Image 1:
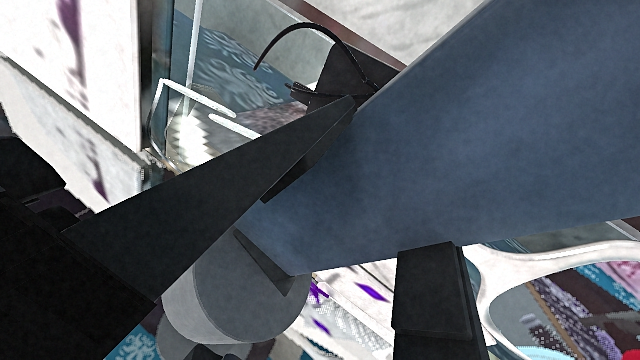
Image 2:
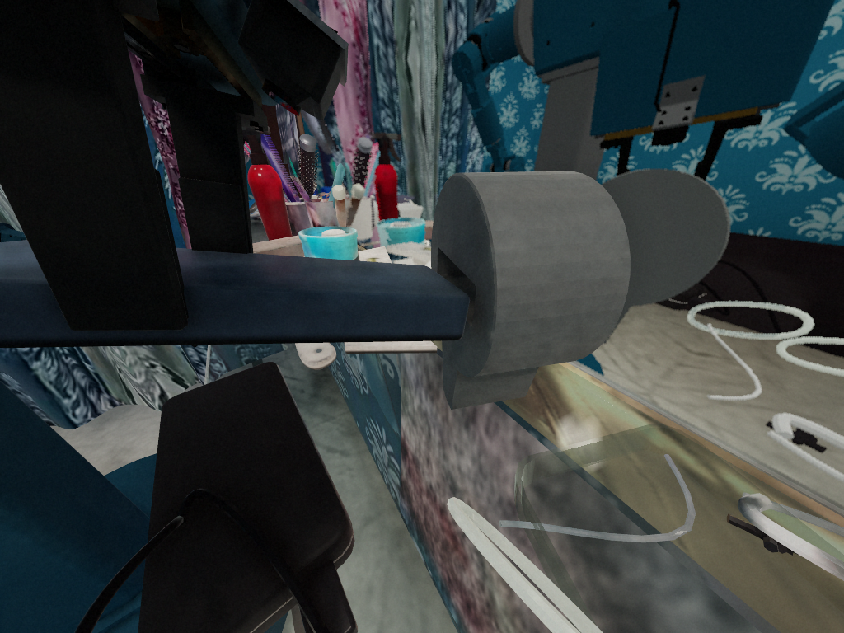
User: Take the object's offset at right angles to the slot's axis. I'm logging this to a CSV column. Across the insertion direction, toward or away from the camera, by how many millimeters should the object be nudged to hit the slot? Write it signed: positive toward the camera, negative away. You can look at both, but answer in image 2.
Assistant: -8.0
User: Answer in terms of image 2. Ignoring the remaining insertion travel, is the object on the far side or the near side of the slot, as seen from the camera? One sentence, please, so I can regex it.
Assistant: It is on the near side.
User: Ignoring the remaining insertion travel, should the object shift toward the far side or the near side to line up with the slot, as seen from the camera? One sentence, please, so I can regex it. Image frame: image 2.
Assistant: It should shift toward the far side.
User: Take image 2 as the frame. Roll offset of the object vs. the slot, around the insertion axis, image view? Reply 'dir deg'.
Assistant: ccw 7
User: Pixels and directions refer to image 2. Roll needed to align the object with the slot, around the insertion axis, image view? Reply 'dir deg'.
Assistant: cw 7
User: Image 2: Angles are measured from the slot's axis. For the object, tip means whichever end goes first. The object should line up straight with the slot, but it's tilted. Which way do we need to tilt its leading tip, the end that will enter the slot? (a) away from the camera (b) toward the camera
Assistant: b
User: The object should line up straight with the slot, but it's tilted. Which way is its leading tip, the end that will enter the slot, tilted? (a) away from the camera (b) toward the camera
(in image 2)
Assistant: a
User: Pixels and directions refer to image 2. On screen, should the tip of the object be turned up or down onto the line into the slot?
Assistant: up
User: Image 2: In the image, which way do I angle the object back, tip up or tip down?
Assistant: Tip up
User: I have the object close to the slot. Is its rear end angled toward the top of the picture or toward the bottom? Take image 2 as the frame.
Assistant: Top
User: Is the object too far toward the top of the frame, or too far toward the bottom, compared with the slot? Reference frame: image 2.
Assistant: Too far toward the bottom
